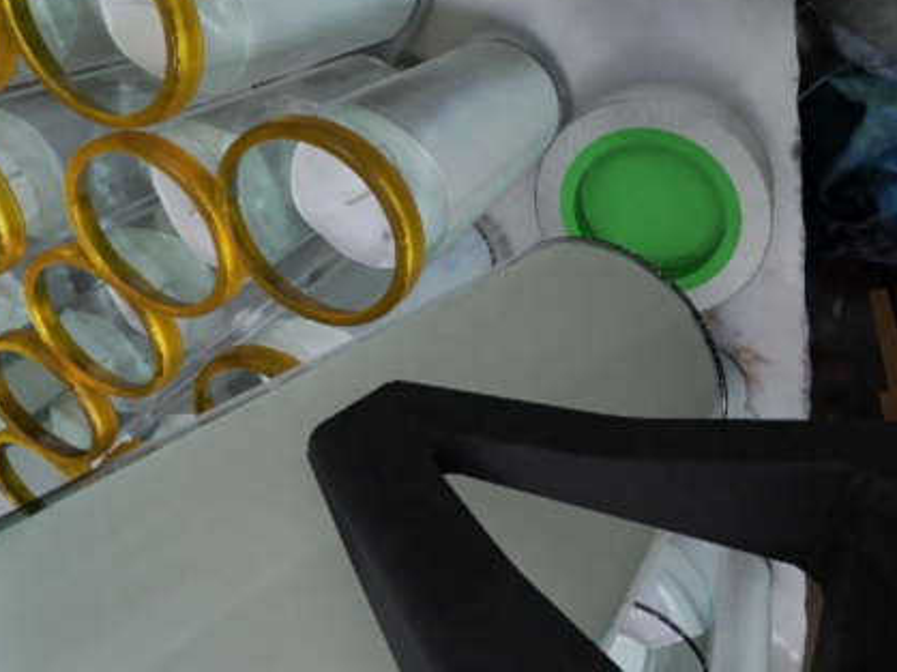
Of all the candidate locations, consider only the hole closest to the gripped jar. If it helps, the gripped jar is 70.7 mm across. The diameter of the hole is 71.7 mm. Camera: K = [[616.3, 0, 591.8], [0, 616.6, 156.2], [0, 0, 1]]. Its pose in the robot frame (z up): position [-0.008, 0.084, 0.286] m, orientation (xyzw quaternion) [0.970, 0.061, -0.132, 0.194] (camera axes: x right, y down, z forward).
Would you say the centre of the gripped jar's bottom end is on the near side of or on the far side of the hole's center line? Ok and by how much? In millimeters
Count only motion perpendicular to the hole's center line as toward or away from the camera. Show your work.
Leading end at (593,368), hole at (647,215)
Gap along the axis ≈ 130.8 mm
Pushed straight in, it lands at (675,173)
Its miss has a component of 49.1 px to the near side
Scale that way ≈ 1.96 px/mm
Offset = 49.1 / 1.96 = 25.1 mm
Answer: Near side, 25.1 mm
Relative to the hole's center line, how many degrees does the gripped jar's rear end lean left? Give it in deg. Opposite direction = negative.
15
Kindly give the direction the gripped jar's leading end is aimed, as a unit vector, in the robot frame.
[0.23, -0.16, -0.96]
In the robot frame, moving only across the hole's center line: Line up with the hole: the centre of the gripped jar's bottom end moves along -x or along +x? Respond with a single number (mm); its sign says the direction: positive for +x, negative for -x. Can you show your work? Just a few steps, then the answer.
Move right ≈ -4.1 mm, along [0.97, -0.25, 0.00]
Move to the far side ≈ 25.1 mm, along [-0.25, -0.97, 0.00]
x: -4.1 × 0.97 + 25.1 × -0.25 = -10.3 mm
Answer: -10.3
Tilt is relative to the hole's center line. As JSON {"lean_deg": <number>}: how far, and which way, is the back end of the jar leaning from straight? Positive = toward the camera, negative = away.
{"lean_deg": 6}
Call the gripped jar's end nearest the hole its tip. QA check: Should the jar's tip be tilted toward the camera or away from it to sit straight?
The tip should be tilted 6° toward the camera.
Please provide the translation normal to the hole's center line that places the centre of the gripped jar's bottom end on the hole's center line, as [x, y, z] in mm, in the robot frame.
[-10.3, -23.2, 0.0]
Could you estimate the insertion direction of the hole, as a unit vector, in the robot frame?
[0.00, 0.00, -1.00]
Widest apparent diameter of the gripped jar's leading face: 286 px
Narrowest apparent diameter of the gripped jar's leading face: 217 px
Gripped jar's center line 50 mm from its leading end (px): (466,490)
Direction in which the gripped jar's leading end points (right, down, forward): [0.48, -0.16, 0.86]
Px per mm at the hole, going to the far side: 1.9
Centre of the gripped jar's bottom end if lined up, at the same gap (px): (552,425)
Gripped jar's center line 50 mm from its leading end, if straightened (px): (519,548)
